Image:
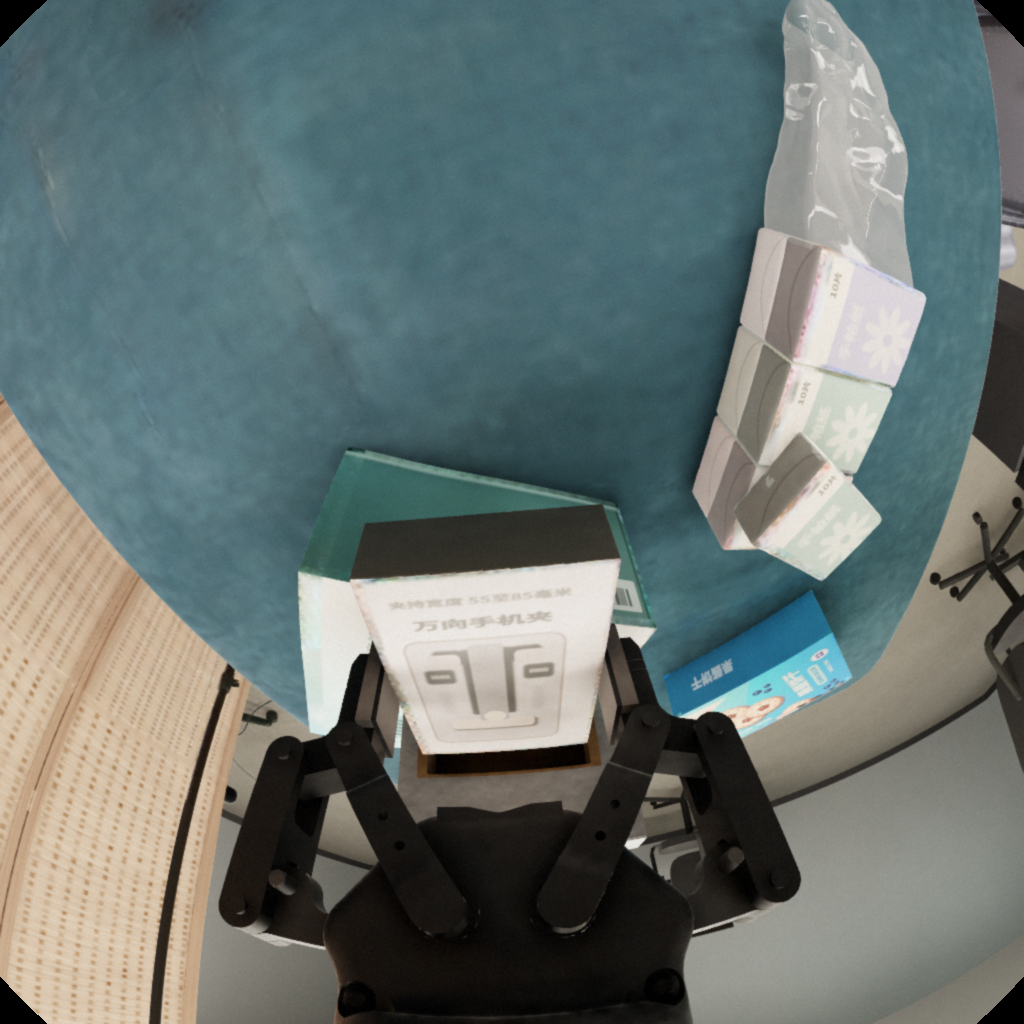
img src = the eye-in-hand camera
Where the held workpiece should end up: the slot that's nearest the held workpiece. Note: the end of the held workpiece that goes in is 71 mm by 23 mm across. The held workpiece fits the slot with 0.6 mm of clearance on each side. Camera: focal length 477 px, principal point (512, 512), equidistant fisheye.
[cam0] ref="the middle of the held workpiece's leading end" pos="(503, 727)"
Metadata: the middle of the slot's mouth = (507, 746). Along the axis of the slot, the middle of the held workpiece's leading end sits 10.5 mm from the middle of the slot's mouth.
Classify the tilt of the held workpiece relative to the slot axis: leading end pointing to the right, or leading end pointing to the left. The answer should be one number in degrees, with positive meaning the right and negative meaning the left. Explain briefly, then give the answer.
Leading end at (503, 727)
50 mm back along its center line: (492, 667)
If it were straight, that would be at (492, 669)
The difference has a component of 0.7 px to the right
At about 2.84 px/mm, that's 0.7 / 2.84 = 0.2 mm
Its rear end leans asin(0.2 / 50) = 0° that way
Final answer: 0

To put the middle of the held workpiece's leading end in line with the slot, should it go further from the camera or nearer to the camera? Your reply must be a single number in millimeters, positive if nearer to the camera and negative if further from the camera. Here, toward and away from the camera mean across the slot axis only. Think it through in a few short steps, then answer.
Leading end at (503, 727), slot at (507, 746)
Gap along the axis ≈ 10.5 mm
Pushed straight in, it lands at (505, 737)
Its miss has a component of 9.9 px further from the camera
Scale that way ≈ 1.97 px/mm
Offset = 9.9 / 1.97 = 5.0 mm
Final answer: +5.0
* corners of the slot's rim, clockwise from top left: (428, 727), (583, 716), (590, 763), (426, 774)
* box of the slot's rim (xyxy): [426, 716, 590, 774]
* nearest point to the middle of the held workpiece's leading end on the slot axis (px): (505, 738)
